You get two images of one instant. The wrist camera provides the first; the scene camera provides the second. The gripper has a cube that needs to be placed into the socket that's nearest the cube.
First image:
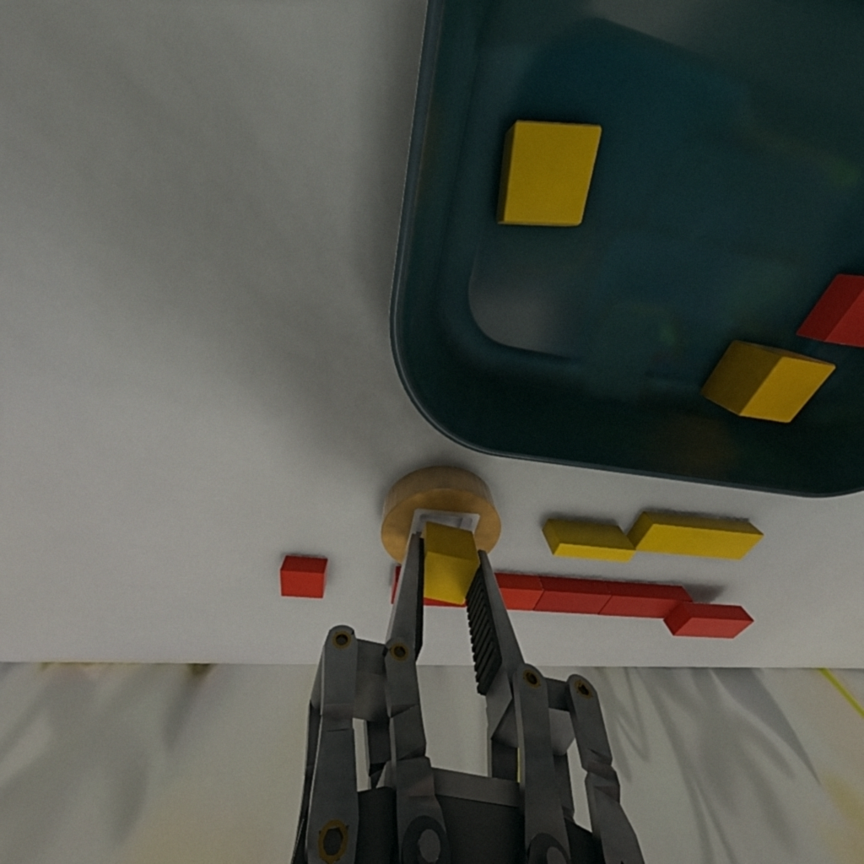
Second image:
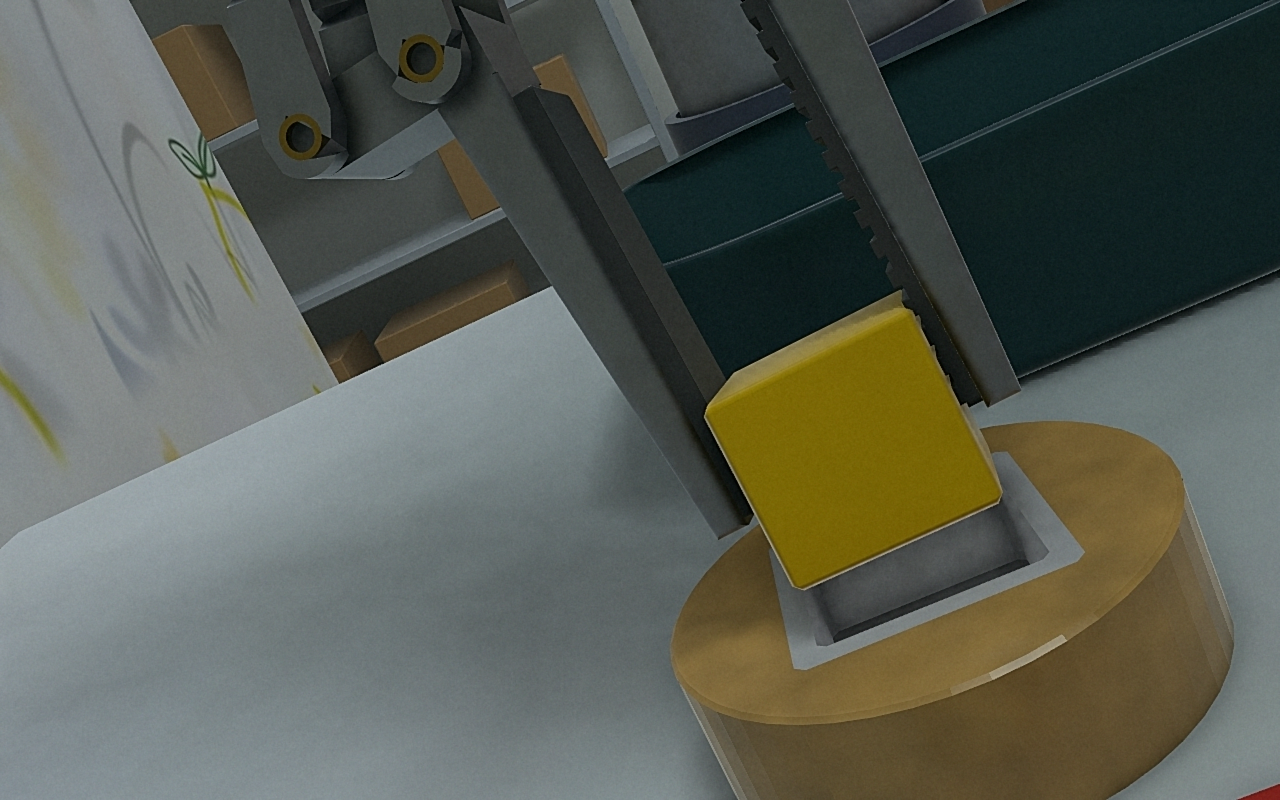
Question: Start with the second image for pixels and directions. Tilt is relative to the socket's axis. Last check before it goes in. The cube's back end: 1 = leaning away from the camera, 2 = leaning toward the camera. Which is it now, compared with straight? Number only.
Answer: 1
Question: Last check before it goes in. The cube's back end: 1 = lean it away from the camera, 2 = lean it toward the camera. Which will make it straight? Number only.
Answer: 2
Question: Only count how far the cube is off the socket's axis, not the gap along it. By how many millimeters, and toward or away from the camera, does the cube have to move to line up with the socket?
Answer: 2.1 mm away from the camera.
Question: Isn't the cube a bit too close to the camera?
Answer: Yes
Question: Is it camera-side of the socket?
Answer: Yes.
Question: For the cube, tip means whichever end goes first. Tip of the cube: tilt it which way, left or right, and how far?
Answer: 4° to the left
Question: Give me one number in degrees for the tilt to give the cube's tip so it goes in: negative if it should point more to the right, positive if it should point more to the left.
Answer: +4°
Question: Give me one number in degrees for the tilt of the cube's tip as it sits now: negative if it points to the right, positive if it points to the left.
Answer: -4°
